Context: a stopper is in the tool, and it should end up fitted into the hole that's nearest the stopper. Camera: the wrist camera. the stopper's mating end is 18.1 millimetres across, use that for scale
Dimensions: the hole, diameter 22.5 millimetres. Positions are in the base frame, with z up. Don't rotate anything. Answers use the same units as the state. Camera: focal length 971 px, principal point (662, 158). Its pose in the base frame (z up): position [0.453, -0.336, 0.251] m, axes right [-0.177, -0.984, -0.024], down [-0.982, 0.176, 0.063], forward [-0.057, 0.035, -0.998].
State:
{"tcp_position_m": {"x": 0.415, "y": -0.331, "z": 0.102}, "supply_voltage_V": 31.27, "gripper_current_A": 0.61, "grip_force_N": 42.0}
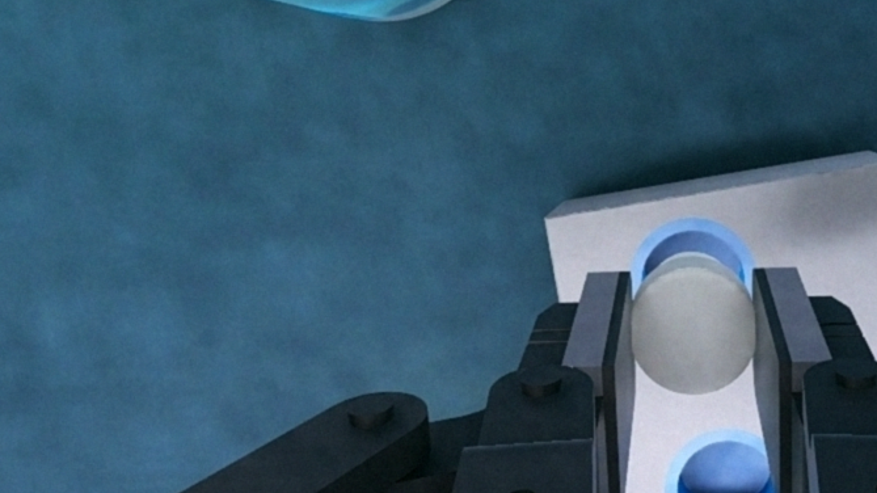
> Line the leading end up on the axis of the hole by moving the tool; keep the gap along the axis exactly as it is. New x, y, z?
{"x": 0.412, "y": -0.331, "z": 0.102}
